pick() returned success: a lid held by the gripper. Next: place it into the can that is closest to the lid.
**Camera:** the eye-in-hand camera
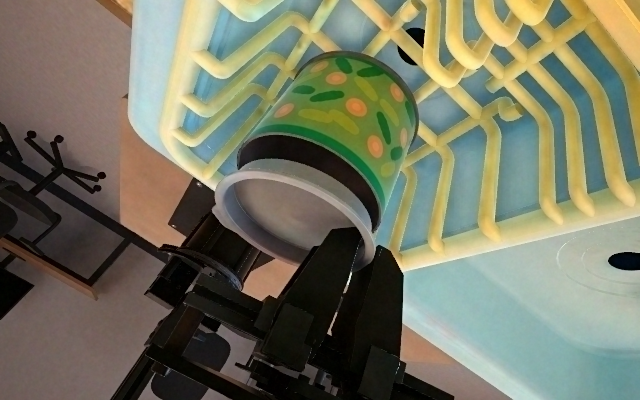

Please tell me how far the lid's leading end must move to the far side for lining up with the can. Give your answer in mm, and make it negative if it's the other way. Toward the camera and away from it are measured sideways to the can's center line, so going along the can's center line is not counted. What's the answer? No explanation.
-3.8
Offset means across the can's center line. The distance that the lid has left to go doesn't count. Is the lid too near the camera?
No
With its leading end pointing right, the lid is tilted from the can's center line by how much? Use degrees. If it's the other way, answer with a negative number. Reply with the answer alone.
-4
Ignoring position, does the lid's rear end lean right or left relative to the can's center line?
Right
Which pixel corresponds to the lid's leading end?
(301, 210)
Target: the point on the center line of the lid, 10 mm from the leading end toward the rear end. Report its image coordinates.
(291, 230)
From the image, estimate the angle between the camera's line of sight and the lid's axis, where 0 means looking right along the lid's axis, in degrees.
59°
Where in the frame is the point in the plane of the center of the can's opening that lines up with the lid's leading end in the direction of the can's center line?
(306, 201)
